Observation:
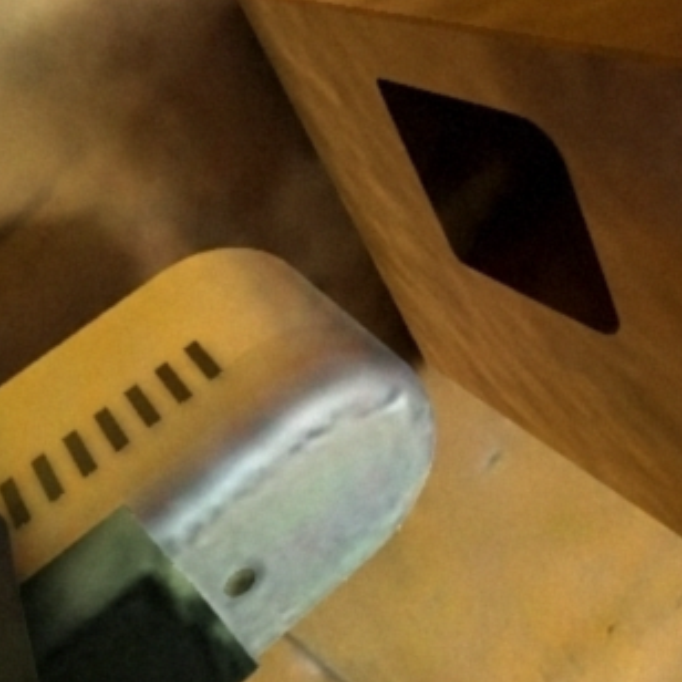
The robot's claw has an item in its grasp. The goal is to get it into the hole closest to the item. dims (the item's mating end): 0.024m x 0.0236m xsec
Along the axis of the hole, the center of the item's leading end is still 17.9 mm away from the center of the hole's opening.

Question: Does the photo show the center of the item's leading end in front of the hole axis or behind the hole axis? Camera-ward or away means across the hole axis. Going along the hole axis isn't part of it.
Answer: behind
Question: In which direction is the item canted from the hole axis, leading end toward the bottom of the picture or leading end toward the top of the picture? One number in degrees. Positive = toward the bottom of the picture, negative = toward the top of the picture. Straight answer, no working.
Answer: 1.0
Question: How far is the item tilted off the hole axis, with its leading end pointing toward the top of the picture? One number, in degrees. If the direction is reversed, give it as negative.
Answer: -1.0
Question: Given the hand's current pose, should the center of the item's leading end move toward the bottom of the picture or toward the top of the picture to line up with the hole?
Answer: up
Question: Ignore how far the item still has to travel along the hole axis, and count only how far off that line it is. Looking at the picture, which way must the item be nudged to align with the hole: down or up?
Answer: Up
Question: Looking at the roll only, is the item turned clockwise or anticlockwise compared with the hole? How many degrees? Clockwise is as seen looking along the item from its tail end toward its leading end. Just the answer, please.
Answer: 7.8 degrees clockwise
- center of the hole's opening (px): (494, 205)
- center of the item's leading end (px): (364, 335)
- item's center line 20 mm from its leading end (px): (190, 474)
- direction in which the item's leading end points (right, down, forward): [0.77, -0.57, 0.28]
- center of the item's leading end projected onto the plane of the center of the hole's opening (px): (499, 222)
